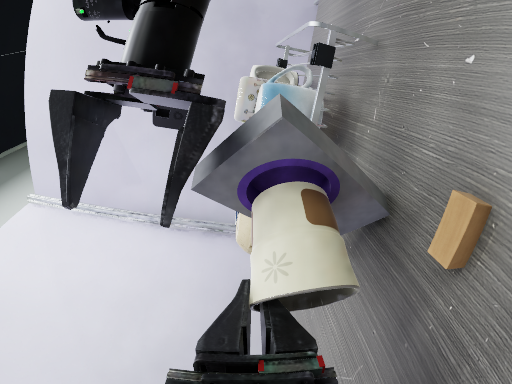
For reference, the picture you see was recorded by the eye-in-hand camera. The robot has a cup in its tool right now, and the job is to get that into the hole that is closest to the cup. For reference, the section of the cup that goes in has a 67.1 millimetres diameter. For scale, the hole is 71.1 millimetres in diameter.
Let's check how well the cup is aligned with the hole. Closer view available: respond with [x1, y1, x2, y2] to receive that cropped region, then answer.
[190, 130, 440, 380]
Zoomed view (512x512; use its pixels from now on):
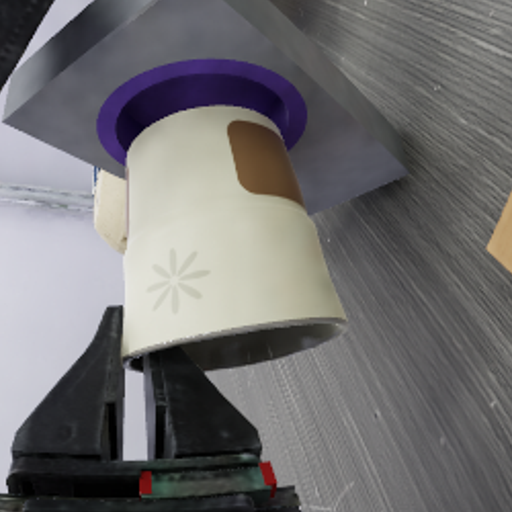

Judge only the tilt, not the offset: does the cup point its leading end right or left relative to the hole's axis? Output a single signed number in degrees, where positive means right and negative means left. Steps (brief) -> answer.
Leading end at [205, 151]
50 mm back along its center line: [222, 264]
If it were straight, that would be at [212, 266]
The difference has a component of 9.9 px right
At about 2.74 px/mm, that's 9.9 / 2.74 = 3.6 mm
Its back end leans asin(3.6 / 50) = 4° that way, so its leading end points left
Answer: -4

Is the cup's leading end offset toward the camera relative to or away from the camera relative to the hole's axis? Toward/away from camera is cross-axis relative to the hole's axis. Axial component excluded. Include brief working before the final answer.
Leading end at [205, 151], hole at [202, 130]
Gap along the axis ≈ 5.9 mm
Pushed straight in, it lands at [204, 139]
Its miss has a component of 8.5 px away from the camera
Scale that way ≈ 1.36 px/mm
Offset = 8.5 / 1.36 = 6.2 mm
Answer: away
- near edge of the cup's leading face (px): [201, 103]
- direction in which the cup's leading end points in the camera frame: [-0.06, -0.80, 0.60]
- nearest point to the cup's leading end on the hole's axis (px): [203, 142]
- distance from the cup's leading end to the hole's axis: 6.3 mm
